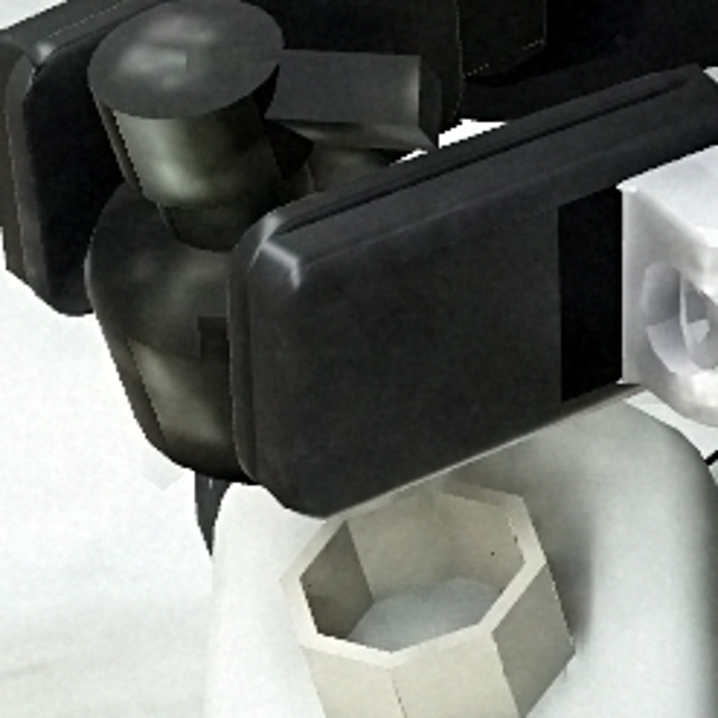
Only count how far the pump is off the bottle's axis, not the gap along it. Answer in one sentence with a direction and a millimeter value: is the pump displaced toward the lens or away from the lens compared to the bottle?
It is displaced 8 mm away from the lens.

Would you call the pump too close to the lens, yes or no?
No

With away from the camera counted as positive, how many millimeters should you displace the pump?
-8 mm

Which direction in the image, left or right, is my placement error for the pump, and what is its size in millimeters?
Left, 3 mm

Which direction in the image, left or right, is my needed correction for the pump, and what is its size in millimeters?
Right, 3 mm
